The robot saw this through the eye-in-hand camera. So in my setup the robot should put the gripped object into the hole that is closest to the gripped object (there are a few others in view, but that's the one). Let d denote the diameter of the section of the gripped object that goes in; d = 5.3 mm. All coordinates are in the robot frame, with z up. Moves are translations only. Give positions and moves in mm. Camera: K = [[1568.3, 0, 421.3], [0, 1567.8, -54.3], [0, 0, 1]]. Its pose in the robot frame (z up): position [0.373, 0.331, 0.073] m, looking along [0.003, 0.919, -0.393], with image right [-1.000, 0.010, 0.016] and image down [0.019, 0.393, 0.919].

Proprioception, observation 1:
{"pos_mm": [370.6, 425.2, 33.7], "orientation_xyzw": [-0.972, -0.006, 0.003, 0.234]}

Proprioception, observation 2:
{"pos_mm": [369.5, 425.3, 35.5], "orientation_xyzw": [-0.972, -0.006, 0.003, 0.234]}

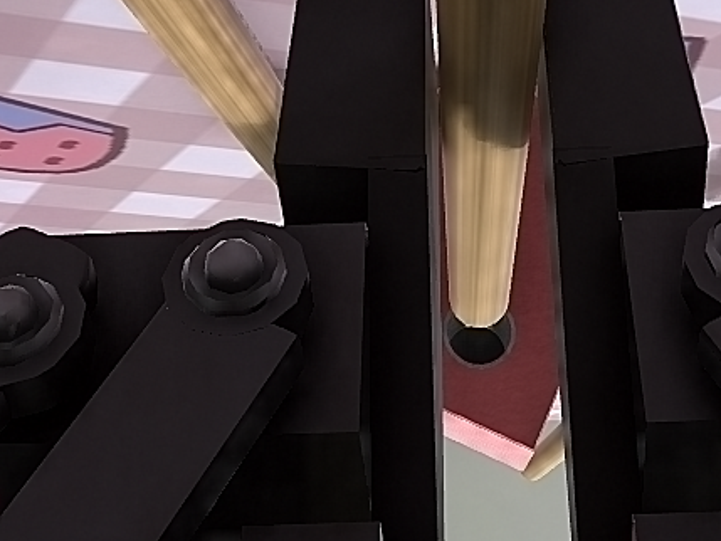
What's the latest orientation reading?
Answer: [-0.972, -0.006, 0.003, 0.234]
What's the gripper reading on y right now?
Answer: 425.3 mm
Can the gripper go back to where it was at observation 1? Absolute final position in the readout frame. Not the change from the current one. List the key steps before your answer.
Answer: Now at [369.5, 425.3, 35.5]
Move by [1.1, -0.1, -1.8]
x: 369.5 + 1.1 = 370.6
y: 425.3 - 0.1 = 425.2
z: 35.5 - 1.8 = 33.7
So: [370.6, 425.2, 33.7]
